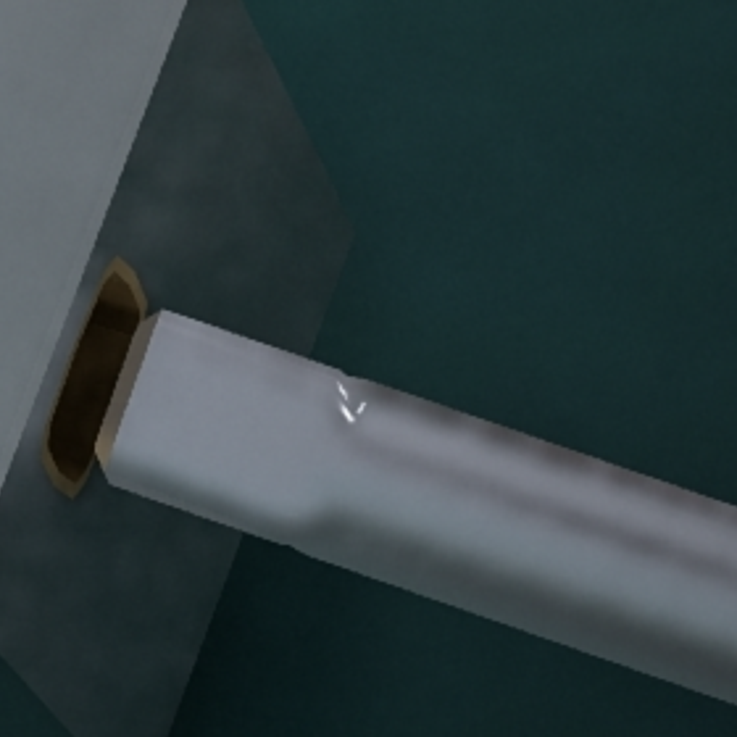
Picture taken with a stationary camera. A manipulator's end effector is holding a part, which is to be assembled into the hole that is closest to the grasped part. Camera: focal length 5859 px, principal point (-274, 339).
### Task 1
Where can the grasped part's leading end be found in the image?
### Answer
(118, 391)

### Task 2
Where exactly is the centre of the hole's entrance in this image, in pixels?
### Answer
(94, 378)

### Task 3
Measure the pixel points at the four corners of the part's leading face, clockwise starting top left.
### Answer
(144, 300), (150, 319), (93, 480), (85, 465)

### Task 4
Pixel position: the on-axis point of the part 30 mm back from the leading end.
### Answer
(649, 575)

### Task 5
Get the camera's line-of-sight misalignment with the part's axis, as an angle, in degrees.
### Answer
86 degrees

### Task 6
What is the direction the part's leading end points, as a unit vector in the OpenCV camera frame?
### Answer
[-0.94, -0.33, 0.13]

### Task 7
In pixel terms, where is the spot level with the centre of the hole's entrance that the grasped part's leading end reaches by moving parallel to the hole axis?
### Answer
(94, 383)

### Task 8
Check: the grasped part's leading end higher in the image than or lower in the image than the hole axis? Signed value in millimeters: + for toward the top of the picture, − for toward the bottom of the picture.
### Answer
-0.3

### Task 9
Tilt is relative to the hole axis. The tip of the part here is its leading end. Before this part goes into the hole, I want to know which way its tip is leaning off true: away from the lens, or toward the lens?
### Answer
Toward the lens

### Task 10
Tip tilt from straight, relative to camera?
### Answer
11° toward the camera.

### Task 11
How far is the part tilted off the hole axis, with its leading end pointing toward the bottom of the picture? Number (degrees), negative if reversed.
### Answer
-1

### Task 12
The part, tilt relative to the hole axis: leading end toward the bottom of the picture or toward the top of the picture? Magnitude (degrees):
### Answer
Up, 1 degree

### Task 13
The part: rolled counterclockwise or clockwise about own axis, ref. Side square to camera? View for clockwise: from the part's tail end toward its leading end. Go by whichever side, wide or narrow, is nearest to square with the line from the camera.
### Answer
Clockwise

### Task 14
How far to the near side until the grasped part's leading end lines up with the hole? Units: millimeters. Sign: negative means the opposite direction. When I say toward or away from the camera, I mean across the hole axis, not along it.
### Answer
0.4
